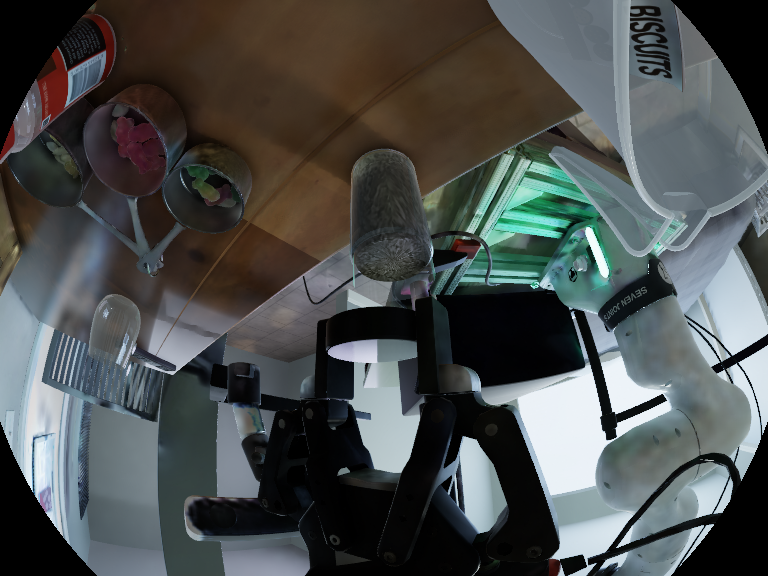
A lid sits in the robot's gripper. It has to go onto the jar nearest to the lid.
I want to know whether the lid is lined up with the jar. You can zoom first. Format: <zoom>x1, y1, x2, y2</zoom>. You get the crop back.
<zoom>260, 190, 460, 390</zoom>
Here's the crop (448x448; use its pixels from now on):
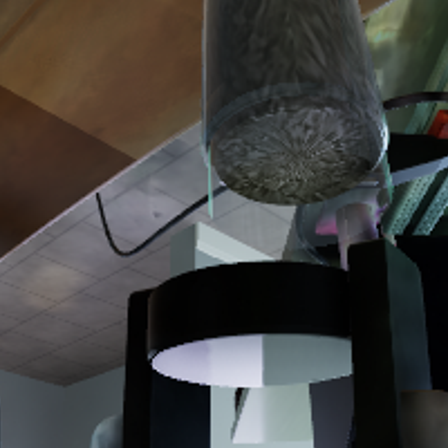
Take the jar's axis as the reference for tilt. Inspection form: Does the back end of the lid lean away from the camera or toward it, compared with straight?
The back end leans 5° away from the camera.
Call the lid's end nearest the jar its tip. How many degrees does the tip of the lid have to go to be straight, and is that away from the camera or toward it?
5°, away from the camera
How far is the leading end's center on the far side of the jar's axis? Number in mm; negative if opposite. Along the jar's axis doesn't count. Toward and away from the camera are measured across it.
-1.0
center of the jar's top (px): (297, 160)
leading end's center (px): (262, 303)
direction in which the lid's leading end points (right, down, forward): [-0.04, -0.89, 0.45]
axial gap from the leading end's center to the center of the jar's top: 34.9 mm
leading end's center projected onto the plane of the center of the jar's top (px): (254, 161)
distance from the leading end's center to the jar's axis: 9.6 mm
